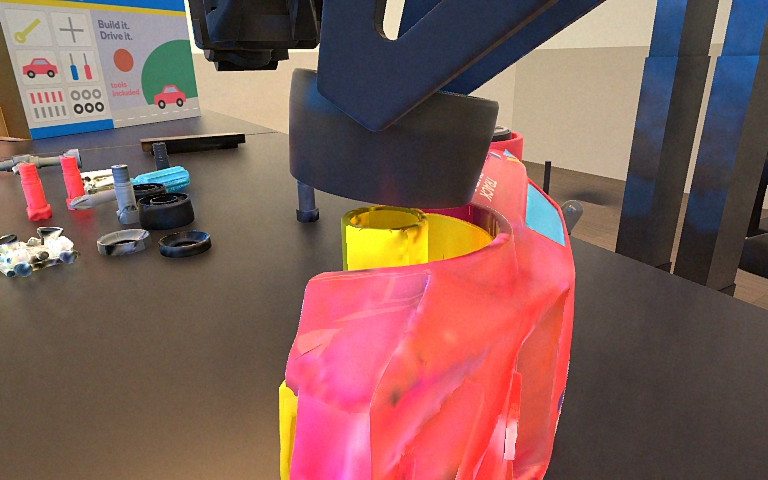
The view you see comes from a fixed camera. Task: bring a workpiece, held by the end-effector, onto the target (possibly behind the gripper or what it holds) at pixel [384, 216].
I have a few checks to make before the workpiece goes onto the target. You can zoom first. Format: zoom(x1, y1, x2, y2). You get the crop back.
zoom(240, 10, 540, 310)
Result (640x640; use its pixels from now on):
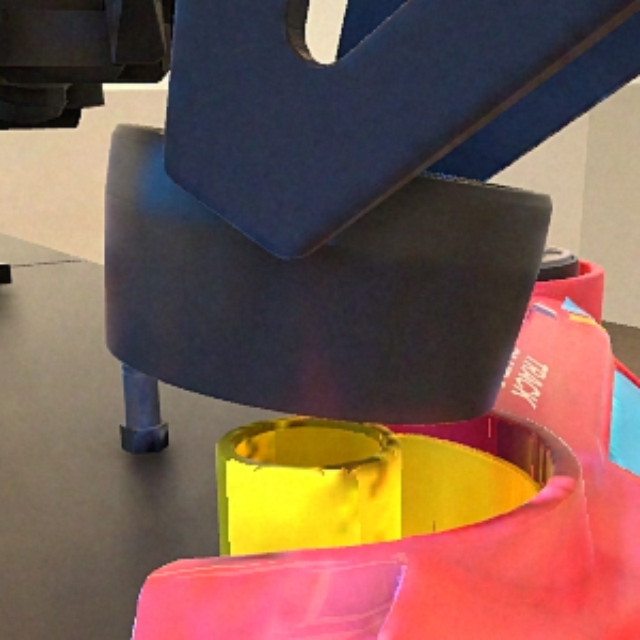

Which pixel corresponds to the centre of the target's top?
[308, 440]

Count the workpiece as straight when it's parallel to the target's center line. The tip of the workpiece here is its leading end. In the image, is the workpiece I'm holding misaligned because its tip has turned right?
No

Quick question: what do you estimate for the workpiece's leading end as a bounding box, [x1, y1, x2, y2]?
[104, 323, 494, 427]

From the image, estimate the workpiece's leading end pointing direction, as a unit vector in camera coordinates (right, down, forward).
[-0.16, 0.94, 0.32]

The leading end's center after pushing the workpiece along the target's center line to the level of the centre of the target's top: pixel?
[302, 418]

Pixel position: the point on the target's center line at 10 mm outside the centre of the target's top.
[306, 349]

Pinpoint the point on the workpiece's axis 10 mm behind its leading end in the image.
[315, 280]

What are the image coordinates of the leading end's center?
[301, 368]

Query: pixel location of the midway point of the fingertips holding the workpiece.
[304, 213]

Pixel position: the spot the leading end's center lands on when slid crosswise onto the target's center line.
[307, 387]

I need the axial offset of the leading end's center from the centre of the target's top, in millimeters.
5.9 mm

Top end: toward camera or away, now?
away

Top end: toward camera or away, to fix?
toward

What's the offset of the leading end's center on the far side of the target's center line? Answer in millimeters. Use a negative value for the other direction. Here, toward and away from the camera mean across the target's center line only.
8.6
